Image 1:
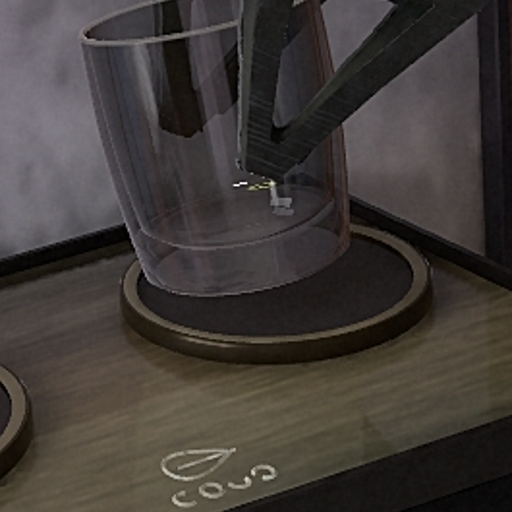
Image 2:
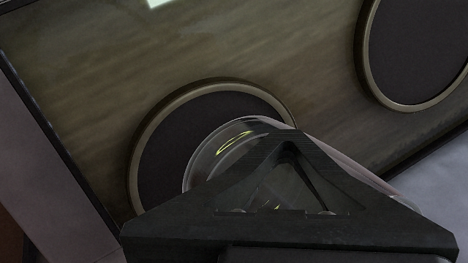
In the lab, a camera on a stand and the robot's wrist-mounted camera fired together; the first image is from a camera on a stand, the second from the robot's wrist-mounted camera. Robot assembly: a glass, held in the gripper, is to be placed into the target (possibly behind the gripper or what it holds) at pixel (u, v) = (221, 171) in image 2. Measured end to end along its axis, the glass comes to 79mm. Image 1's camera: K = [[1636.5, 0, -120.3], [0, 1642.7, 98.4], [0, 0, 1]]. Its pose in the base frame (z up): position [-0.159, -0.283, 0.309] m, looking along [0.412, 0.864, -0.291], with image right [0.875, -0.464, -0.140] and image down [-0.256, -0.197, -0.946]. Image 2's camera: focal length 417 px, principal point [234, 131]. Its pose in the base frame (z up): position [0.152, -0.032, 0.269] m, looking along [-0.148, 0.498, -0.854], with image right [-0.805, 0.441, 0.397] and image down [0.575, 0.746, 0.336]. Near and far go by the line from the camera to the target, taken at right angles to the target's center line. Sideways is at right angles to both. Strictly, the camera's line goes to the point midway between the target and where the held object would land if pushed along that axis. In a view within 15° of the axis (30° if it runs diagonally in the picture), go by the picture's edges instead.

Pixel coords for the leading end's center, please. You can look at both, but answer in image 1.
[246, 259]
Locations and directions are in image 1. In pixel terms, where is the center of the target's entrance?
[271, 274]
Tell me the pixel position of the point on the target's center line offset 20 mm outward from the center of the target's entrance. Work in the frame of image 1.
[267, 213]
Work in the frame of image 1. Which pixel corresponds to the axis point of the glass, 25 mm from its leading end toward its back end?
[230, 181]
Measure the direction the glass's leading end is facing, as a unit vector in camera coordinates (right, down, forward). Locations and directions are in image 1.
[0.24, 0.95, 0.18]
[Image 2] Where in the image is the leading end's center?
[239, 172]
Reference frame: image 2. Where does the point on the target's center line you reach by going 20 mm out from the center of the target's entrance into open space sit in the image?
[237, 189]
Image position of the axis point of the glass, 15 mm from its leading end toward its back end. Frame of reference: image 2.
[255, 188]
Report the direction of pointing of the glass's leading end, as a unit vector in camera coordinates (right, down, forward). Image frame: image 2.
[-0.48, -0.42, 0.77]
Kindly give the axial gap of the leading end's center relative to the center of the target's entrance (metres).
0.0063 m
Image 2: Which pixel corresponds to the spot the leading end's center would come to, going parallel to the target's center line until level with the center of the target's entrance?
[234, 167]
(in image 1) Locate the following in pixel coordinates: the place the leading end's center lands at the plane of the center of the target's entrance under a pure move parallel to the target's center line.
[248, 278]
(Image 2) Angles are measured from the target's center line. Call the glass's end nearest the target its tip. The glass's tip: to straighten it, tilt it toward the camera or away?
Away, by 8°.
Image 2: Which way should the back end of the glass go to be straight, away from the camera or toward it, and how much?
Toward the camera, 8 degrees.
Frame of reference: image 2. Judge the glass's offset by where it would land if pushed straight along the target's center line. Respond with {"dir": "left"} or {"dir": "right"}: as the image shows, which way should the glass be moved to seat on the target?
{"dir": "left"}
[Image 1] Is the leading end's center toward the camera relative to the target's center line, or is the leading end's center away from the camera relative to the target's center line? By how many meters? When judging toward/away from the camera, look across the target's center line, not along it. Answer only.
Toward, 0.0023 m
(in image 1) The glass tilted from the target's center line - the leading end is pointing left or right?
Right
